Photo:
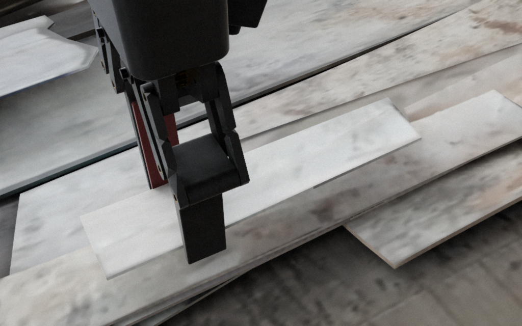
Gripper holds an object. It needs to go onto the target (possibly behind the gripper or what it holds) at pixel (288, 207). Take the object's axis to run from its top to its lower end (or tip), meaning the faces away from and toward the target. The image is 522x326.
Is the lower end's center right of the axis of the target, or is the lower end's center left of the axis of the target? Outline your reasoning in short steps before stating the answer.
Lower end at (269, 175), target at (288, 207)
Gap along the axis ≈ 22.2 mm
Pushed straight on, it lands at (273, 200)
Its miss has a component of 13.7 px left
Scale that way ≈ 1.58 px/mm
Offset = 13.7 / 1.58 = 8.7 mm
Final answer: Left
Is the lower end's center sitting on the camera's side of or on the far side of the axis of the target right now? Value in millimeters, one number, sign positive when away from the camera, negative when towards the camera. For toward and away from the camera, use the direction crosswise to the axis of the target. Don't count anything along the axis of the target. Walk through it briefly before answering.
Lower end at (269, 175), target at (288, 207)
Gap along the axis ≈ 22.2 mm
Pushed straight on, it lands at (273, 200)
Its miss has a component of 8.8 px away from the camera
Scale that way ≈ 1.14 px/mm
Offset = 8.8 / 1.14 = 7.7 mm
Final answer: 7.7
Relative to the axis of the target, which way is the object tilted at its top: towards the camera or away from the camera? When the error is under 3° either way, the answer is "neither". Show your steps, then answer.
If it were straight, the object would be seen about 47° from end-on
It's seen about 48° from end-on
Its top leans 48 - 47 = 1° away from the camera, so its lower end points towards the camera
Final answer: neither
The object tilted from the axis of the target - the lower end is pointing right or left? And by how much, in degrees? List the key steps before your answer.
Lower end at (269, 175)
10 mm back along its center line: (267, 163)
If it were straight, that would be at (267, 163)
The difference has a component of 0.4 px right
At about 1.66 px/mm, that's 0.4 / 1.66 = 0.2 mm
Its top leans asin(0.2 / 10) = 1° that way, so its lower end points left
Final answer: Left, 1°
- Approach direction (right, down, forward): [0.13, 0.74, 0.66]
